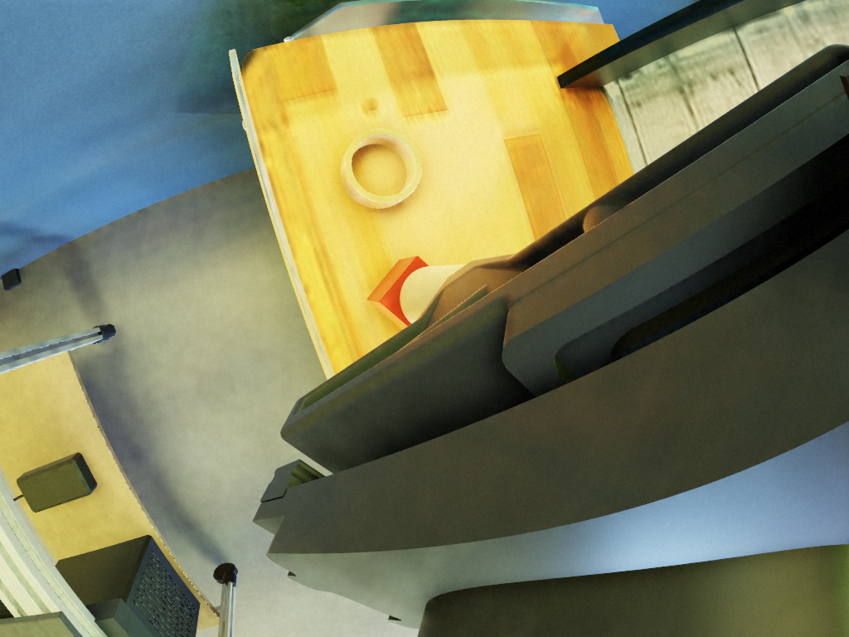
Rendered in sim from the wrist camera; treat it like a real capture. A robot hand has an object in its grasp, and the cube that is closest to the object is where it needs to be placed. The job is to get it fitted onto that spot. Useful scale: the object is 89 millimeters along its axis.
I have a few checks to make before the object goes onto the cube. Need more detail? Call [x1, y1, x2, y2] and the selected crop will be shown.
[370, 240, 520, 390]
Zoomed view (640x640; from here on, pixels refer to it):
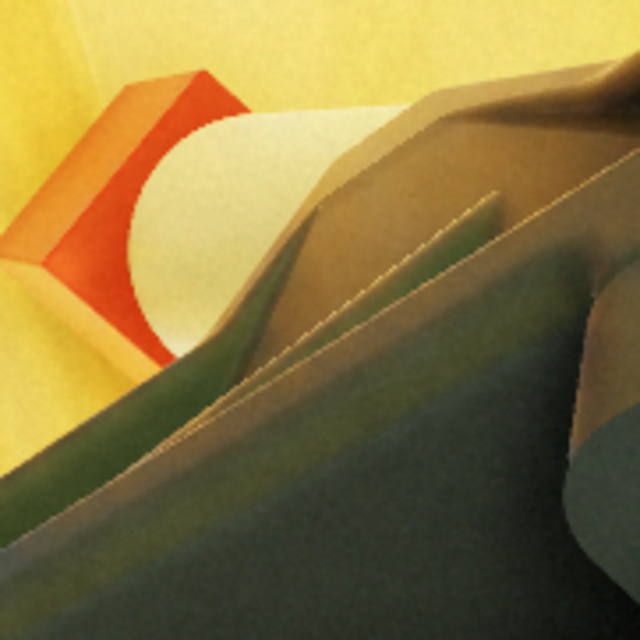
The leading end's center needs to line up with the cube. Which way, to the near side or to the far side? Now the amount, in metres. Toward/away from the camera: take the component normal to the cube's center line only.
near side, 0.0030 m
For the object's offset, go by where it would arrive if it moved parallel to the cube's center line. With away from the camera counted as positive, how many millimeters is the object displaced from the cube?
3.0 mm
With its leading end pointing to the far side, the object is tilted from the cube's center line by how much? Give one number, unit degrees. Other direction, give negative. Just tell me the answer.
0
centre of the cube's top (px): (221, 250)
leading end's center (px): (254, 248)
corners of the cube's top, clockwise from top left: (205, 63), (391, 236), (237, 435), (39, 265)
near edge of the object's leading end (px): (126, 238)
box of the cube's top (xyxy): [39, 63, 391, 435]
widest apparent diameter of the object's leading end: 268 px
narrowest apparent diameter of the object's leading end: 249 px
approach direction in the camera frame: [-0.34, -0.07, 0.94]
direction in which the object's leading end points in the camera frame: [-0.34, -0.09, 0.94]
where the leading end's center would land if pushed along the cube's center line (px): (247, 248)
